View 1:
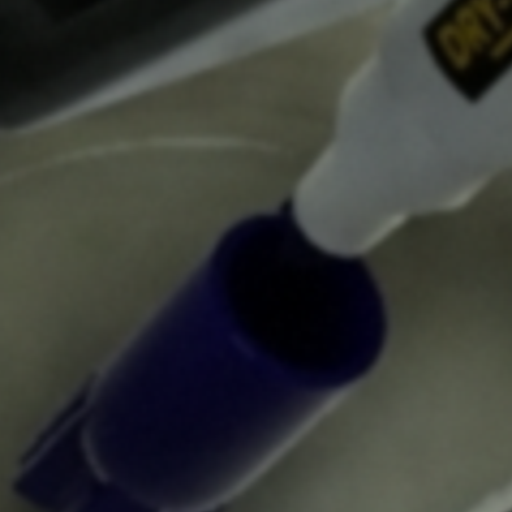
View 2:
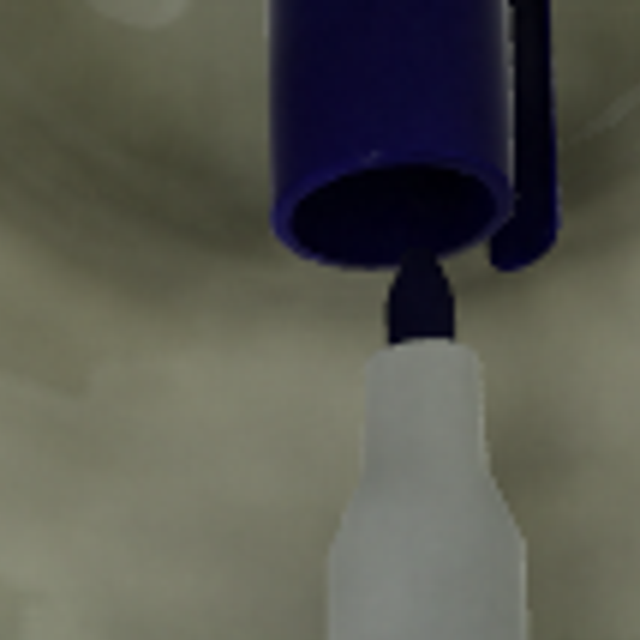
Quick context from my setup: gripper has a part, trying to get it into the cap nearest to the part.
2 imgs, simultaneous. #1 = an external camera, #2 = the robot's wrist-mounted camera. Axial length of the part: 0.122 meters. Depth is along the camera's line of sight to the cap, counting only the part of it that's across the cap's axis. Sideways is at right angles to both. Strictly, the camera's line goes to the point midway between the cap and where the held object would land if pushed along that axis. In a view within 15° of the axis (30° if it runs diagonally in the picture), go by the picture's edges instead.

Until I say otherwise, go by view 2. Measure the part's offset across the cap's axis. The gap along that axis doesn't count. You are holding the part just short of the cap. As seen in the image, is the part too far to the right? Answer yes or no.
Yes
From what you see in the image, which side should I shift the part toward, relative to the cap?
The left
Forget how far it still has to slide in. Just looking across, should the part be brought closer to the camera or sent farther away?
farther away
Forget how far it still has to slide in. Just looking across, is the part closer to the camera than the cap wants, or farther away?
closer
